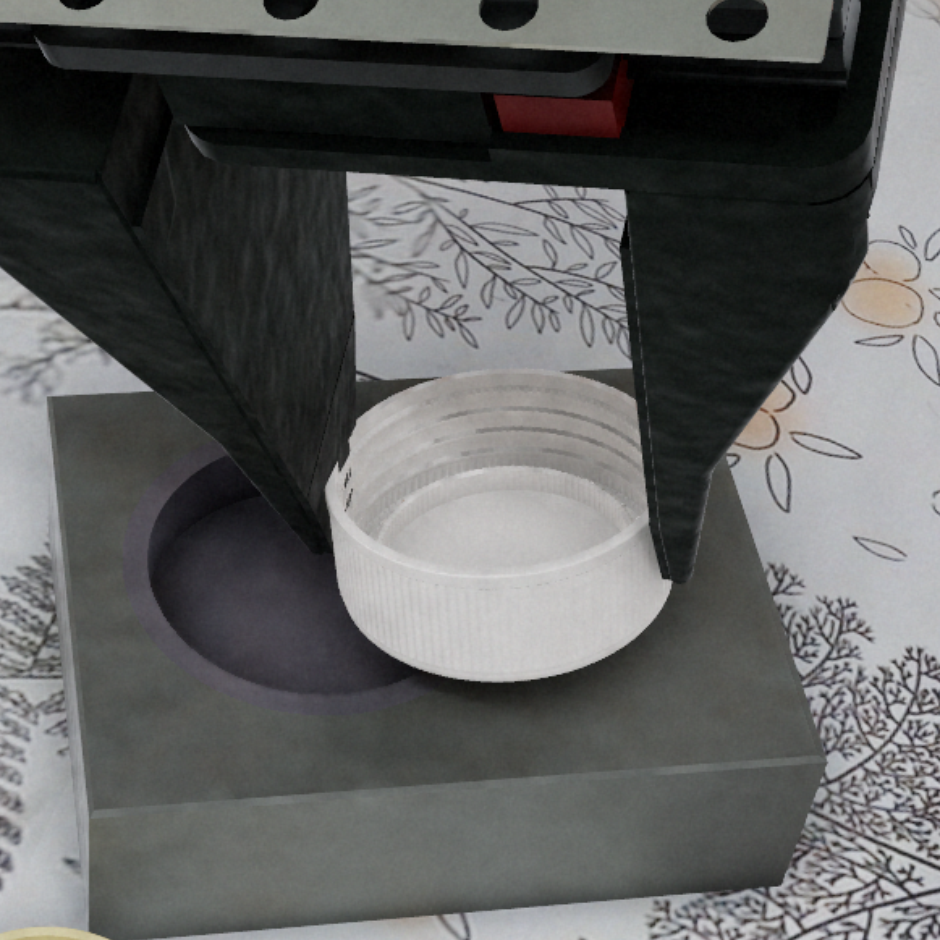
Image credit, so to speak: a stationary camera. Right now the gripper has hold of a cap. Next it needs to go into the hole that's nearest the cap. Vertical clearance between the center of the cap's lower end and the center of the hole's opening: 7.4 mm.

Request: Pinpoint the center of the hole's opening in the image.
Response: (315, 562)
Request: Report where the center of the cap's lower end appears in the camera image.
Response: (507, 578)
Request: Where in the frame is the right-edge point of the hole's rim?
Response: (481, 587)
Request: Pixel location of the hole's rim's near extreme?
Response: (291, 692)
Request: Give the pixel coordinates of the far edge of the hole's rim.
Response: (337, 442)
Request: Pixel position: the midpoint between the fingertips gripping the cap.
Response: (516, 457)
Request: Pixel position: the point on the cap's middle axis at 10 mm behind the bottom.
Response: (502, 511)
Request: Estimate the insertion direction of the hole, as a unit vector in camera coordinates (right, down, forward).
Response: [-0.09, 0.65, 0.75]
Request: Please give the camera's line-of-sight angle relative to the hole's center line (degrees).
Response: 41°
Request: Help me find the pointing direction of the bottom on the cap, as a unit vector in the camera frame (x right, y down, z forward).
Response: [0.09, 0.78, 0.61]
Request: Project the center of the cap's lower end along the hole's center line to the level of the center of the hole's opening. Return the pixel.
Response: (499, 618)
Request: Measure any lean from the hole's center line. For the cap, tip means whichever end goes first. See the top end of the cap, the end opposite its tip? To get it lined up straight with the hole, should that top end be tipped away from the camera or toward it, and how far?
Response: Toward the camera, 10 degrees.
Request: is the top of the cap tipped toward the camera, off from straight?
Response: no
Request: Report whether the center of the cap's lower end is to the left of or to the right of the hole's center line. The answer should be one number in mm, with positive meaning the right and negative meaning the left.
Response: 23
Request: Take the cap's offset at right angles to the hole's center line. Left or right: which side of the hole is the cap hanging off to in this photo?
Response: right
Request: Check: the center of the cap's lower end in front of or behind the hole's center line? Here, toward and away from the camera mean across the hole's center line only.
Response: In front
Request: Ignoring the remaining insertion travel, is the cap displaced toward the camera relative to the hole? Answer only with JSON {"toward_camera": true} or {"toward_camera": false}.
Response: {"toward_camera": true}
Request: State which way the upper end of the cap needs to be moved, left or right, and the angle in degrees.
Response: Right, 11 degrees
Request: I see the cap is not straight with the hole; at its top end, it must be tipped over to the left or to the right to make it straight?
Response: It must be tipped to the right.
